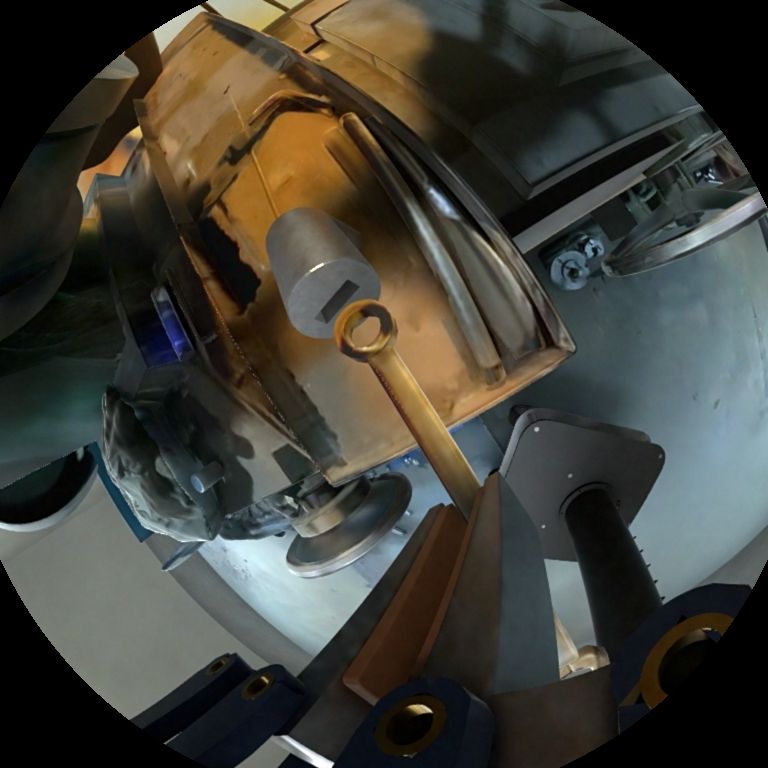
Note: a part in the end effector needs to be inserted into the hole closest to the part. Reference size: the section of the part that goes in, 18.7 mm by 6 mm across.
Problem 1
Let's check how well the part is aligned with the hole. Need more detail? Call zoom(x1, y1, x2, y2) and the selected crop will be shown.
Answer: zoom(280, 200, 610, 530)
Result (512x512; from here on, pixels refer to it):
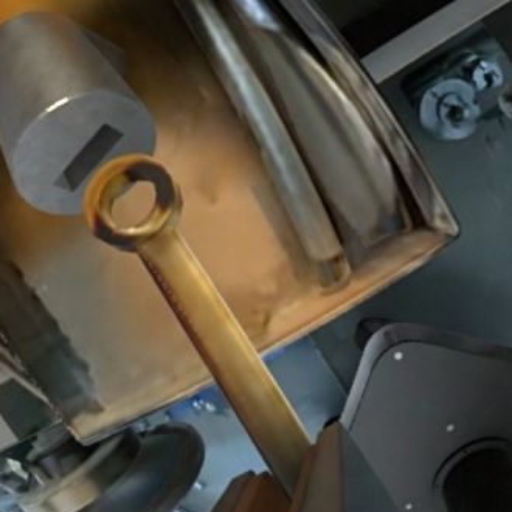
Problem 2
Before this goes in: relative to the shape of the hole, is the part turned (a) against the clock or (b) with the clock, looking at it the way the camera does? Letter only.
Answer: b
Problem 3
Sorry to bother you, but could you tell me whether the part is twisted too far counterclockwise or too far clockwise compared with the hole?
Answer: Clockwise
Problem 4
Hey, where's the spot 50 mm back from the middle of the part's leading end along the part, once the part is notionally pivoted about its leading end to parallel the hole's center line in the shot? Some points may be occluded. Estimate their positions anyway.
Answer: (236,381)
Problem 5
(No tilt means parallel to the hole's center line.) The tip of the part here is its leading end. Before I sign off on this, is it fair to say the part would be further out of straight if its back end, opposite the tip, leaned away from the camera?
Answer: Yes
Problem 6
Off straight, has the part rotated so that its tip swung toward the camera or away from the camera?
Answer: Toward the camera
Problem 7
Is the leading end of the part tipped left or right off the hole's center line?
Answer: left
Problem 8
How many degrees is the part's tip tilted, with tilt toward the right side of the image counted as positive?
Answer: -1.9°
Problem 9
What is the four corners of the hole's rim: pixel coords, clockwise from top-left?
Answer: (104,122), (124,134), (72,192), (52,184)
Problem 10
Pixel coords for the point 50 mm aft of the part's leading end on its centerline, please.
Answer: (247,383)
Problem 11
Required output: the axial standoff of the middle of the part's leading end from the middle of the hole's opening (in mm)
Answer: 12.7 mm
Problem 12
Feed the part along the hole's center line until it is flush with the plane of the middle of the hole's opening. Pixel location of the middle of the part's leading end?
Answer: (90,136)
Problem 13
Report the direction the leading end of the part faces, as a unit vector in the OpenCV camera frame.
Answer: [-0.50, -0.81, 0.31]
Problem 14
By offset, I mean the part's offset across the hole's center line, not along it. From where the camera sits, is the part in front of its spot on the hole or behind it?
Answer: in front
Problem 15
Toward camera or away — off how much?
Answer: 5.7 mm toward the camera.
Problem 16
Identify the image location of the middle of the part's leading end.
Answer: (110,170)
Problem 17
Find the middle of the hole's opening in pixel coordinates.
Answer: (87,159)
